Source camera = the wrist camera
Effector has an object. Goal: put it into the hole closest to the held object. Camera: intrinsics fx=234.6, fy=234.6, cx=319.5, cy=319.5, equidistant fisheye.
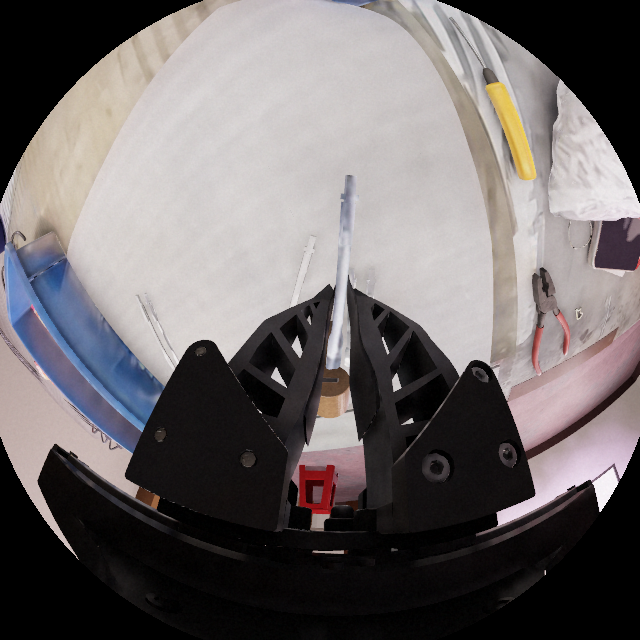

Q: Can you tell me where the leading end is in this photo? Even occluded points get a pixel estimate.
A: (332, 368)

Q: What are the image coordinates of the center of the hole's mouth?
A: (329, 380)

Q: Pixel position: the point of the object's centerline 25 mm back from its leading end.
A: (337, 329)

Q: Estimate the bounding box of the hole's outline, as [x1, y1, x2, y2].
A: [321, 378, 337, 382]

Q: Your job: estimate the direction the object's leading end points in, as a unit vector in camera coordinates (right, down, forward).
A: [-0.05, 0.87, 0.49]

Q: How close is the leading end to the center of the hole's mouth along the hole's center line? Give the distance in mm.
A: 13 mm

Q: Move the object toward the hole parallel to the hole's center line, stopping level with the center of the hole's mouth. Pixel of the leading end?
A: (333, 384)

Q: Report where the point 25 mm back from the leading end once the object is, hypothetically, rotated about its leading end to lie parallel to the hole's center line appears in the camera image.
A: (332, 332)

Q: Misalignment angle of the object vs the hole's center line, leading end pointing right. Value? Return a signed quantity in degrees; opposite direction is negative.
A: -6

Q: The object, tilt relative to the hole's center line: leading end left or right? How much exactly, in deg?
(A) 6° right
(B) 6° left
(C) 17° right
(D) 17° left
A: B

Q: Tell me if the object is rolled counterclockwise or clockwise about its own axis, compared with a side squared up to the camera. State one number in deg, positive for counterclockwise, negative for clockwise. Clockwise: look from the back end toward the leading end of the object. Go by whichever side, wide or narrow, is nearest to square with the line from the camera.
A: 18

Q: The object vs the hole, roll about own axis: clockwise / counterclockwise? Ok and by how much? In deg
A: Counterclockwise, 15°

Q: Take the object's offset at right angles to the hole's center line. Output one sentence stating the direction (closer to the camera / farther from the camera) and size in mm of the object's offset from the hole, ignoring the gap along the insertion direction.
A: The object is 3 mm closer to the camera.

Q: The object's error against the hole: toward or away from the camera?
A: Toward

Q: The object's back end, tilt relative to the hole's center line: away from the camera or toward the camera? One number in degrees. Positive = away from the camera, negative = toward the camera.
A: 6

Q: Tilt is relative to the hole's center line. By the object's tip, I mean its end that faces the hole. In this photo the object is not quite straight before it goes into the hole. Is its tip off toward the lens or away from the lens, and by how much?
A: Toward the lens, 6°

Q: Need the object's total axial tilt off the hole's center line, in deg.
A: 8°
